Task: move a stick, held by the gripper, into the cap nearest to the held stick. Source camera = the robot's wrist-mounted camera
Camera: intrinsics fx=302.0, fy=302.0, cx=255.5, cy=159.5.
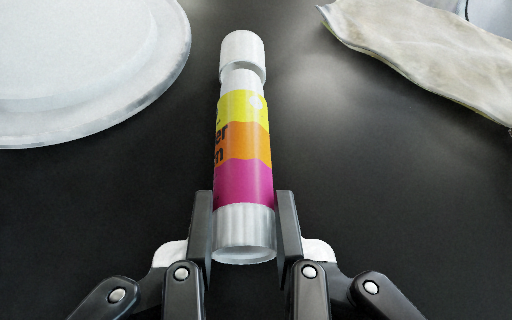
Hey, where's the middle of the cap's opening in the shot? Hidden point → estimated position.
[242, 78]

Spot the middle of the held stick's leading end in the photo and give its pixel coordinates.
[241, 83]

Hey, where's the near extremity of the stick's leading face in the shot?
[242, 68]

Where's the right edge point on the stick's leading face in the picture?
[260, 83]

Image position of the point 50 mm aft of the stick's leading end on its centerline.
[242, 148]

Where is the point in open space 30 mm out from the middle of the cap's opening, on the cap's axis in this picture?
[241, 114]

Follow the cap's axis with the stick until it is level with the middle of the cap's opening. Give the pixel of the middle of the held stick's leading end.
[241, 75]

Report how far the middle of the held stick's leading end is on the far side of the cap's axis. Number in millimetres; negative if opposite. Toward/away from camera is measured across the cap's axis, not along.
-2.4

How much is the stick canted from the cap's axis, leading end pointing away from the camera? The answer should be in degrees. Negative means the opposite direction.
+1.3

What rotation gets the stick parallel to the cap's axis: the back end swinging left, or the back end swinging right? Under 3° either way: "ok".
ok
